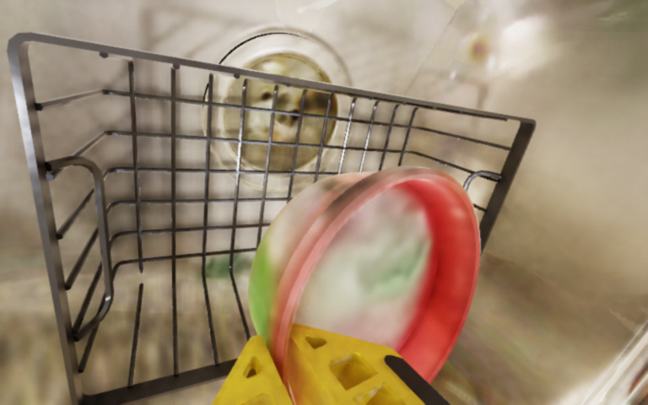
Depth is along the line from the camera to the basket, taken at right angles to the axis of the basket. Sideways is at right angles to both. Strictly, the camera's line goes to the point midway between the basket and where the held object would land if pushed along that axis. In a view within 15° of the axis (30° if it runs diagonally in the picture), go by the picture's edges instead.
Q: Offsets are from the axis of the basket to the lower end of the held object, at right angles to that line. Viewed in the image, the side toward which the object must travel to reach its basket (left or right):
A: Right
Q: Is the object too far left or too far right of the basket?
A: left
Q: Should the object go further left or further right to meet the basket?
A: right
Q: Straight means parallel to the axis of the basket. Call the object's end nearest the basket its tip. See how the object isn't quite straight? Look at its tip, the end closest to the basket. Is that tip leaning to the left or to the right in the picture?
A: Left
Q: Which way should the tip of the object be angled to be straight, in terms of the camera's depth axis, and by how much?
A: Toward the camera, 3°
